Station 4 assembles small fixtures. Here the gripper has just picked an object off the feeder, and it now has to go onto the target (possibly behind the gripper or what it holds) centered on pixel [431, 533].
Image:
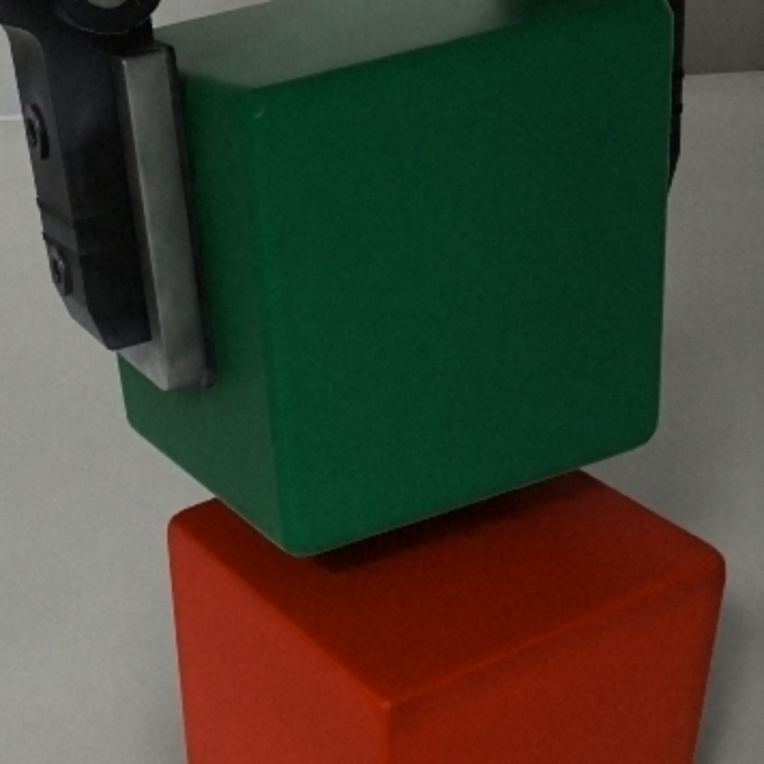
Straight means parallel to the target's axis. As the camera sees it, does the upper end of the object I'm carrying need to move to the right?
Yes
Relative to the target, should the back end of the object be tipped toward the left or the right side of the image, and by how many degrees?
Toward the right side, 3 degrees
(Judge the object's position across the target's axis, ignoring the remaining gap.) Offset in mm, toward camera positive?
-13 mm
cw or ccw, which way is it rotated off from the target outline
cw
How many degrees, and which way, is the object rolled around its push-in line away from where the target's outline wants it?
5° clockwise.
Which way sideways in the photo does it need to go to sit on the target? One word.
right
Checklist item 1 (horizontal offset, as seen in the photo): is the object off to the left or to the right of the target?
Left
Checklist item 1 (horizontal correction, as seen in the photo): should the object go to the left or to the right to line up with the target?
Right
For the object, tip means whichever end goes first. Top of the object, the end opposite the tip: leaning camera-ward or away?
Away
